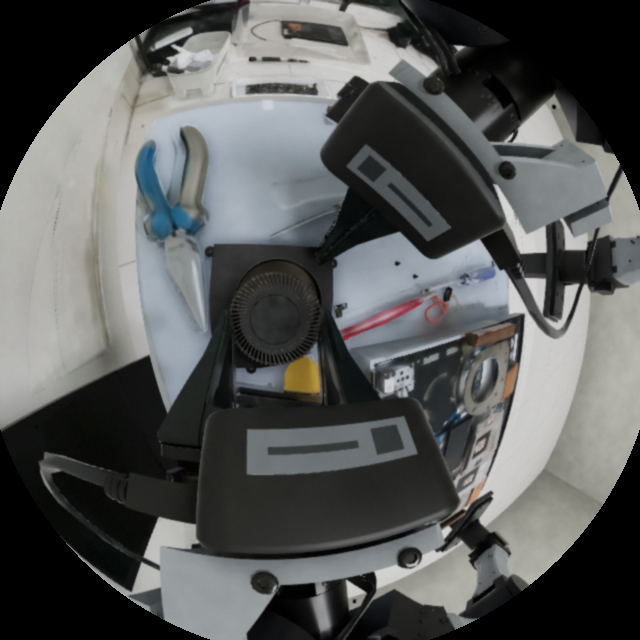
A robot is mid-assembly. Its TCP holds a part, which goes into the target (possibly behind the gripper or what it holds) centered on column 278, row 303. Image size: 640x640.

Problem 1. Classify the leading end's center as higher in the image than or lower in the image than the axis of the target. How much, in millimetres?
Lower, 9 mm
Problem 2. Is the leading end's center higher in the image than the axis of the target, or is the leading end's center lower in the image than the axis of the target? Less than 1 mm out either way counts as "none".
Lower
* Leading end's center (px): [275, 319]
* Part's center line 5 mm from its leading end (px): [275, 319]
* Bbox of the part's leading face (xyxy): [229, 272, 321, 364]
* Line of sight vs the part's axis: 5 deg
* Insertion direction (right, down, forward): [-0.26, -0.14, 0.96]
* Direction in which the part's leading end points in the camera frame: [-0.15, -0.09, 0.98]
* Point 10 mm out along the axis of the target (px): [280, 304]
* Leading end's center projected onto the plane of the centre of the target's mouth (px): [273, 316]
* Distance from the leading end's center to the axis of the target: 10 mm
